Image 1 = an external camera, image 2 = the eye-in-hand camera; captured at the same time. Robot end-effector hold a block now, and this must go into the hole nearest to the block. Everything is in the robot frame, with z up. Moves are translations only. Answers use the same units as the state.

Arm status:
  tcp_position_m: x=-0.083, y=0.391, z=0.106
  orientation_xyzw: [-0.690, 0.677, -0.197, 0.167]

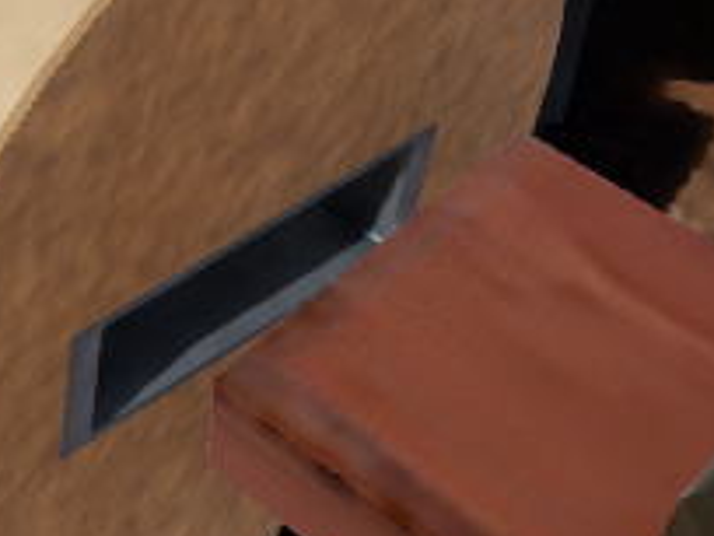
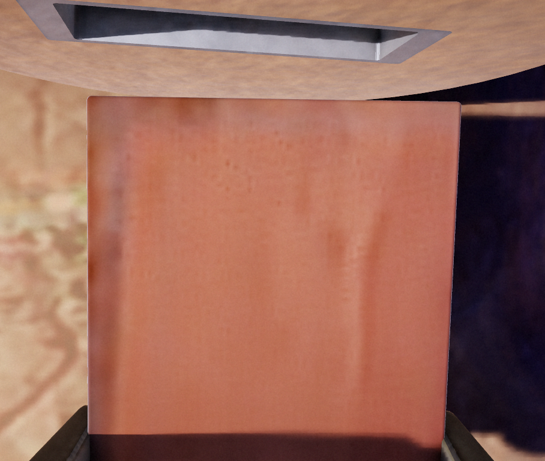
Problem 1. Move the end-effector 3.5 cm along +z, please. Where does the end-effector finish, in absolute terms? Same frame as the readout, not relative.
x=-0.083, y=0.391, z=0.141
